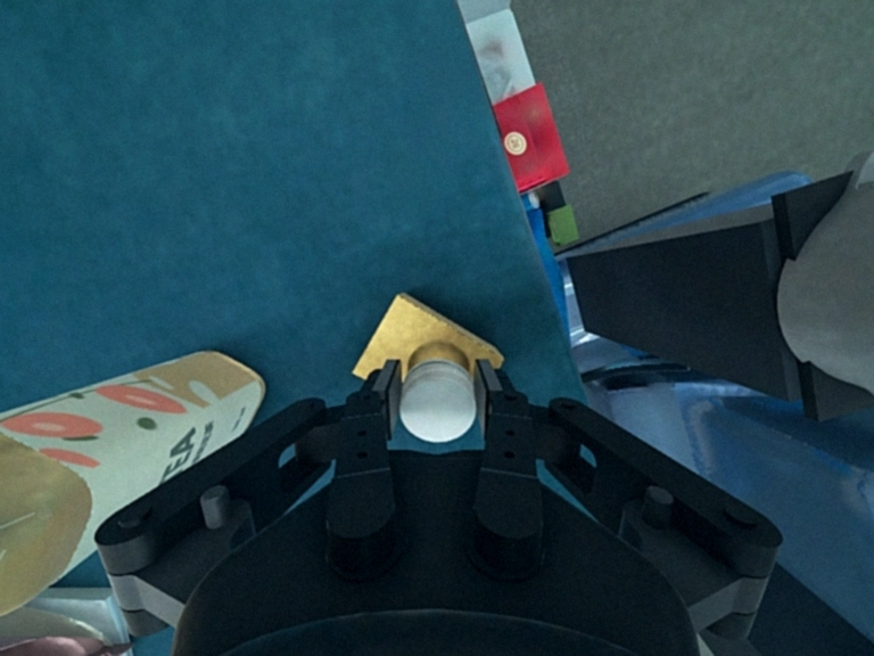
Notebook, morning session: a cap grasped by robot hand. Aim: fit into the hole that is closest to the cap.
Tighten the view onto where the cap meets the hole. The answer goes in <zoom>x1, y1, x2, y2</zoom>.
<zoom>370, 280, 530, 440</zoom>
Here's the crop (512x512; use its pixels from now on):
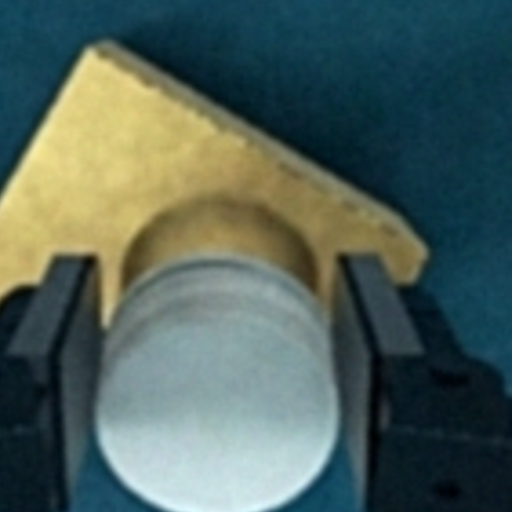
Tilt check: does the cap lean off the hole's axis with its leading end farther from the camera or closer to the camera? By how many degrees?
Closer, 12°
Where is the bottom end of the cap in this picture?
(217,354)
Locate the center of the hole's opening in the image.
(218,294)
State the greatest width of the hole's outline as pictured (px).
207 px
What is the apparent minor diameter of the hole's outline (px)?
199 px
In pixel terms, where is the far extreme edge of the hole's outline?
(216,394)
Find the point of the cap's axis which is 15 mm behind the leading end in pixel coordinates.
(217,409)
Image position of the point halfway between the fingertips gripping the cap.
(216,326)
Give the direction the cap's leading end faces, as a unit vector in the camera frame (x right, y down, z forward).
[0.00, -0.36, 0.93]
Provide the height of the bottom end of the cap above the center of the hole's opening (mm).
35.3 mm
